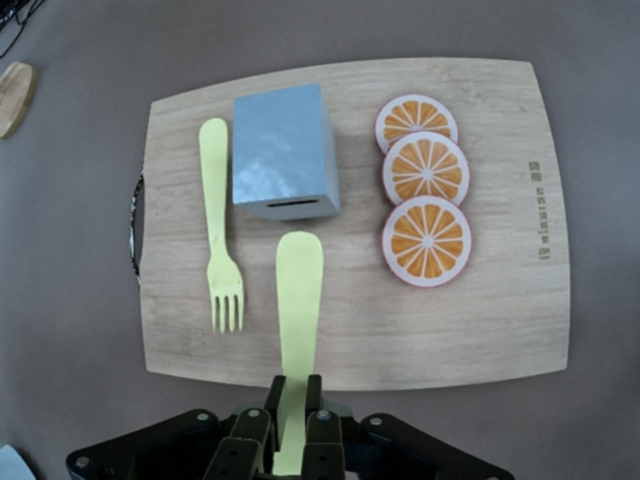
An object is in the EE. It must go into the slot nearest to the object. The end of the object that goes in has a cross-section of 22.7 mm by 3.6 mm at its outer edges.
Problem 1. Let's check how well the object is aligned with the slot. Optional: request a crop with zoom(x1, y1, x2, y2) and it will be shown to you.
zoom(130, 50, 440, 360)
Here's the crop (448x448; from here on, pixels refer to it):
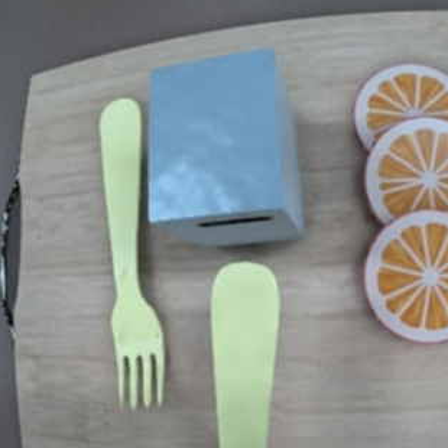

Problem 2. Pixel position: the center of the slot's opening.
[234, 221]

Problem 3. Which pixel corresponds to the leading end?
[245, 261]

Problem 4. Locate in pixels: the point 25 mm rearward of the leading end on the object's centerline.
[245, 337]

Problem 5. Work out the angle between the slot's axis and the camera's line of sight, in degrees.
78°

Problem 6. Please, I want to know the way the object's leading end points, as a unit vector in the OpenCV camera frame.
[-0.01, -1.00, 0.09]

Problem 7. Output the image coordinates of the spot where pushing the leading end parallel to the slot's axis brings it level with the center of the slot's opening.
[242, 215]

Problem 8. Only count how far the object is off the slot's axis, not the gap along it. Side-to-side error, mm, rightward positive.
2.9 mm

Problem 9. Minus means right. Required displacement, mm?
2.9 mm

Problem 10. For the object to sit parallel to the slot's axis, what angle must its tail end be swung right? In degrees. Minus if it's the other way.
3

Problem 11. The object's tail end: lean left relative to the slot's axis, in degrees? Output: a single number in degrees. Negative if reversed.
3

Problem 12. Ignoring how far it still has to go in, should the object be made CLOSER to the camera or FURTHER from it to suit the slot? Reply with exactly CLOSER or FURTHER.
FURTHER

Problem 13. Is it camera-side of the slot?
Yes.

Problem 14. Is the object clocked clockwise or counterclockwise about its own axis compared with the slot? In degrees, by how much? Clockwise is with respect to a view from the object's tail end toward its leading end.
clockwise, 9°
